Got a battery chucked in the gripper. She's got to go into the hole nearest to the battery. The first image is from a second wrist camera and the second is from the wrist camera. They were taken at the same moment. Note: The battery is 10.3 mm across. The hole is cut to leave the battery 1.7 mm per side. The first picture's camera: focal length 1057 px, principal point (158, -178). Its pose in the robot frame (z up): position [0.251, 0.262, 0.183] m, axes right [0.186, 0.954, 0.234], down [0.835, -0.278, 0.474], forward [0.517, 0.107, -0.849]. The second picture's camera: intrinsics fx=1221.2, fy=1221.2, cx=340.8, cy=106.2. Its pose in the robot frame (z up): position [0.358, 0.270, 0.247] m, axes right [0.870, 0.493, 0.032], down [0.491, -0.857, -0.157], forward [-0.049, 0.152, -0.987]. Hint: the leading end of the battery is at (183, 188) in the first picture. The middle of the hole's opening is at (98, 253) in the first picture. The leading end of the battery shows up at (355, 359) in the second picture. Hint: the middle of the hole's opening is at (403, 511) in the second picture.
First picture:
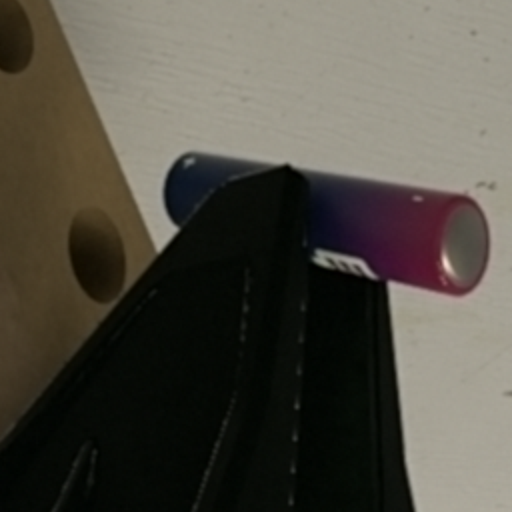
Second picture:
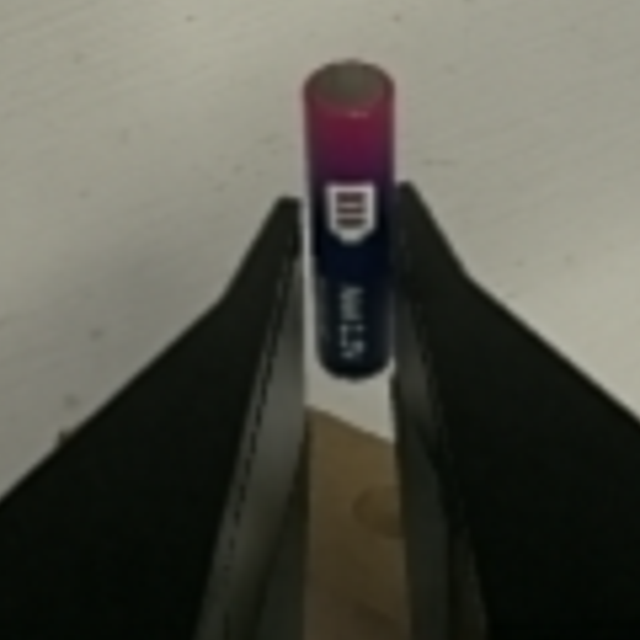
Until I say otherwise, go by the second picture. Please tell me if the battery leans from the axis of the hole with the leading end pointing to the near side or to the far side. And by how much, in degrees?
Far side, 26°
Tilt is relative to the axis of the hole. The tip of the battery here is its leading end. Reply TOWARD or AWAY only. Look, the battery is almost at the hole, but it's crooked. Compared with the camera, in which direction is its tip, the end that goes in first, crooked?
AWAY
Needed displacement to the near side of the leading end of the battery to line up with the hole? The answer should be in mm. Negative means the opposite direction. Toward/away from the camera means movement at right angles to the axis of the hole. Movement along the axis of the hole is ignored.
0
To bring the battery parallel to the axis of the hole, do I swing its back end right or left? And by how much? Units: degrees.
Right, 3°
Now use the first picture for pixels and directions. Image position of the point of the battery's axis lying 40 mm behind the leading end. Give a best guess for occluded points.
(430, 238)
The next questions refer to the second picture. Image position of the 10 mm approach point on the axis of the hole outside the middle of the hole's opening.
(409, 442)
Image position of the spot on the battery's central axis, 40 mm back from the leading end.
(349, 117)
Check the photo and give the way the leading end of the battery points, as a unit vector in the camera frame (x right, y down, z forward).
[0.02, 0.79, 0.62]
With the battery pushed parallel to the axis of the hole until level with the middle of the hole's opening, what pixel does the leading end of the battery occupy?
(344, 505)
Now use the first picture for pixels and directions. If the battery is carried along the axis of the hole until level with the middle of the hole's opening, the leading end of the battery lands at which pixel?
(65, 226)
